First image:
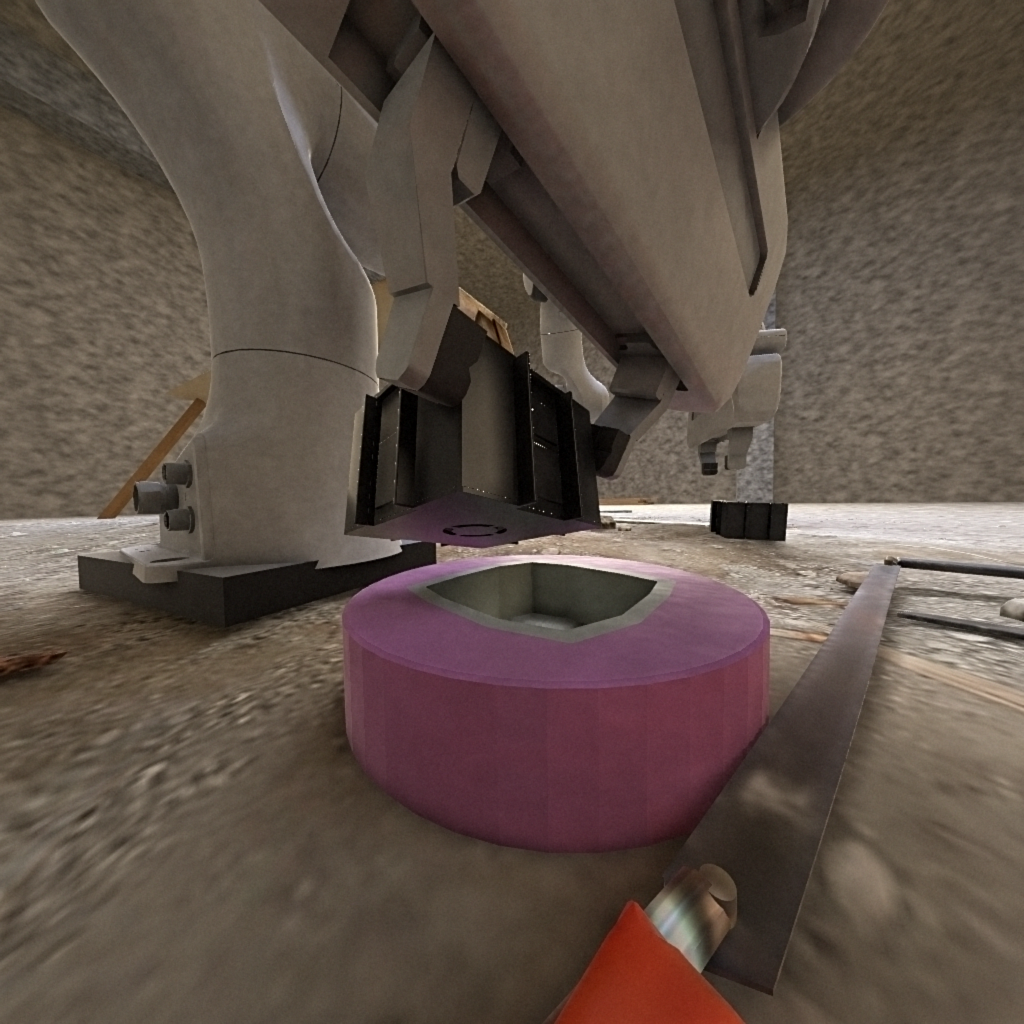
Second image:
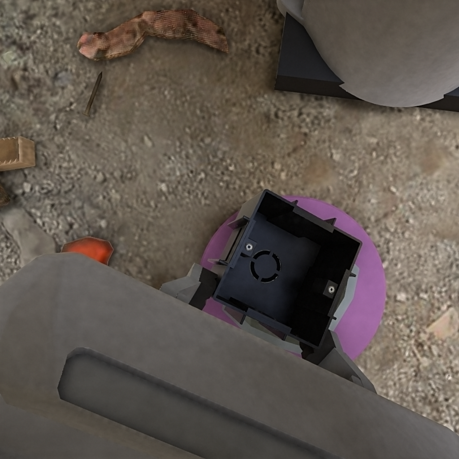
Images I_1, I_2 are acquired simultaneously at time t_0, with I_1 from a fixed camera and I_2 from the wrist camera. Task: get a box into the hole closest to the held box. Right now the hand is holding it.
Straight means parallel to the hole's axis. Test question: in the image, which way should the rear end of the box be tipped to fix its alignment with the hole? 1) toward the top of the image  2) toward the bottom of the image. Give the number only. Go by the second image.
2

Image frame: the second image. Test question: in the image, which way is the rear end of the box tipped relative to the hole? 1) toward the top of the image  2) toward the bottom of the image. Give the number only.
1

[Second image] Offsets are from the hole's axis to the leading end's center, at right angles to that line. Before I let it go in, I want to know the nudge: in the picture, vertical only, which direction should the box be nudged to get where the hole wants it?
Down

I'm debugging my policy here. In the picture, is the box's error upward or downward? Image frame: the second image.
Upward

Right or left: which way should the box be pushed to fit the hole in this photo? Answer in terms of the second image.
It should be pushed to the right.

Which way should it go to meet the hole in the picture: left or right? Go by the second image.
Right

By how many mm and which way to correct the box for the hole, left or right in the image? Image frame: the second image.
19 mm right

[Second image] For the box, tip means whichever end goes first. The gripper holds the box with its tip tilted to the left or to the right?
The tip is tilted to the left.

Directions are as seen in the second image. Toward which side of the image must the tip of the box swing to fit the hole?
Right

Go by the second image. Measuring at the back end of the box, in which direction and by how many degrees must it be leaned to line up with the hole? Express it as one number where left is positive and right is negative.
+15.2°
